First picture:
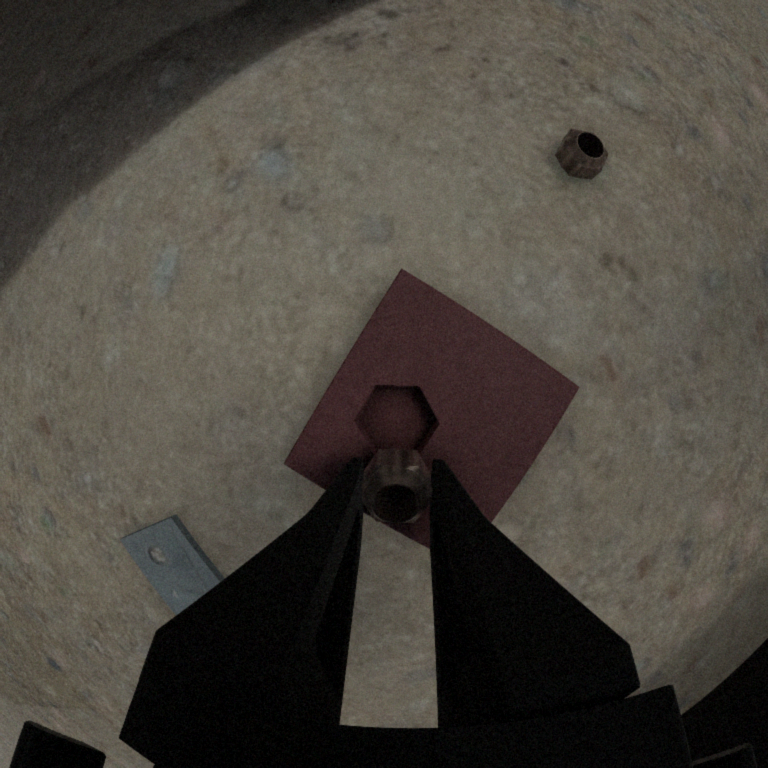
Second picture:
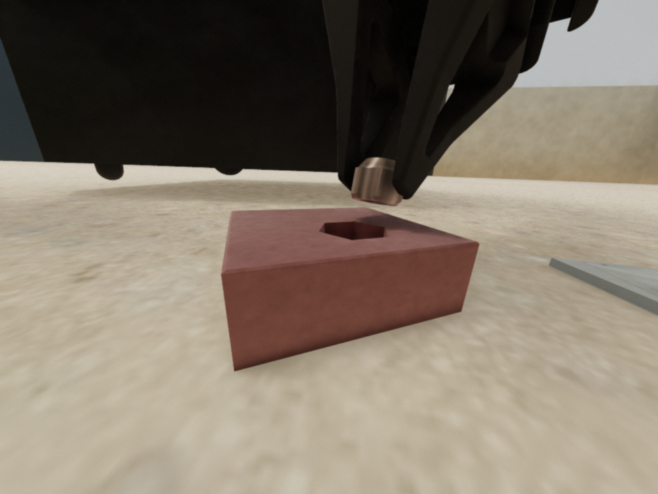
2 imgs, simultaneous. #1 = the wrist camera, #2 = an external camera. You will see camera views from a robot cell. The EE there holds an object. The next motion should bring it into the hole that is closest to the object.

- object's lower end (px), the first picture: [396, 475]
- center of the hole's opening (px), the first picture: [396, 422]
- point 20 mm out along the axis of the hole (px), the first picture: [397, 435]
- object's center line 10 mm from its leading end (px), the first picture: [396, 493]
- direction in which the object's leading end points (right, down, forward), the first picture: [0.04, -0.29, 0.96]
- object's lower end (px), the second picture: [374, 202]
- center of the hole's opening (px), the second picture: [353, 229]
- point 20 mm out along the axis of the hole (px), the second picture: [357, 170]
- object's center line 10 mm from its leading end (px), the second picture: [379, 176]
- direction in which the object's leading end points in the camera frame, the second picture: [-0.17, 0.97, 0.17]
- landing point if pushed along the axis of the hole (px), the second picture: [372, 222]
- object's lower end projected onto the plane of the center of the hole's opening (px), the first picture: [396, 467]
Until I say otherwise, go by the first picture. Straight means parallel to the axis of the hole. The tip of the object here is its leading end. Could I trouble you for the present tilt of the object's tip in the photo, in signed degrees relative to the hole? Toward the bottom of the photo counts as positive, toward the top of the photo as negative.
-12°
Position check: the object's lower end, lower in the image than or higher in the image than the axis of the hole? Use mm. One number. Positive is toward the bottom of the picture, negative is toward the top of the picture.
14.9
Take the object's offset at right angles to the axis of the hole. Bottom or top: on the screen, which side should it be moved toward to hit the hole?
top
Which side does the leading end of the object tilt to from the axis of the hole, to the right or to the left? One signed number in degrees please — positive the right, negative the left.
1
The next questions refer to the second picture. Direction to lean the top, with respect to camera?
Toward the camera.
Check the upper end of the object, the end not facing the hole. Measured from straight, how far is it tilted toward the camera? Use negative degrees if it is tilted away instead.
-10°
